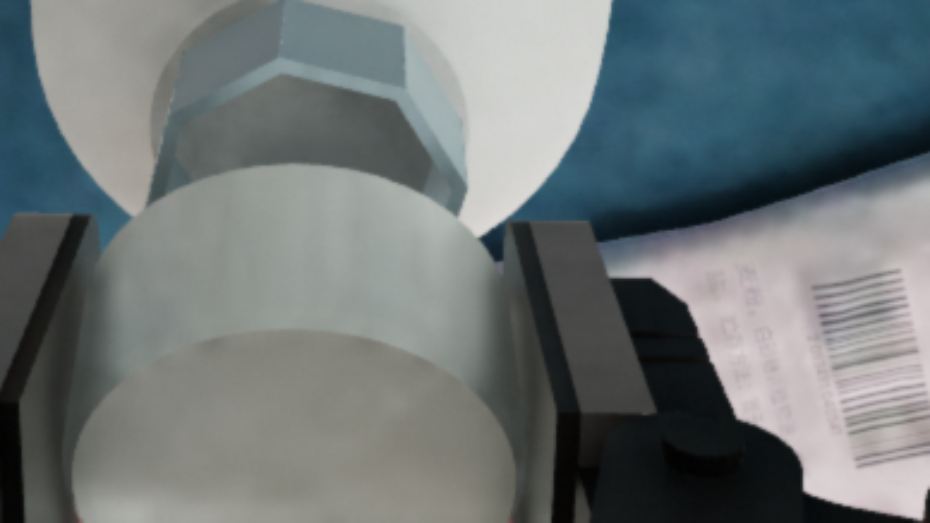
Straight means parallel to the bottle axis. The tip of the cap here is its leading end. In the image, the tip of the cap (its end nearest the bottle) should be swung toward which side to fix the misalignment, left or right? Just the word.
right
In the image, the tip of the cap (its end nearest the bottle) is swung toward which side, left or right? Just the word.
left
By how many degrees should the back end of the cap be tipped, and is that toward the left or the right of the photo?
2°, toward the left.
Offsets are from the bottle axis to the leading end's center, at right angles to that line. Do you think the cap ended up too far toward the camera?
No
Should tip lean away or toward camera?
away
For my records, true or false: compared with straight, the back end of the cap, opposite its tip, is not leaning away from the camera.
False
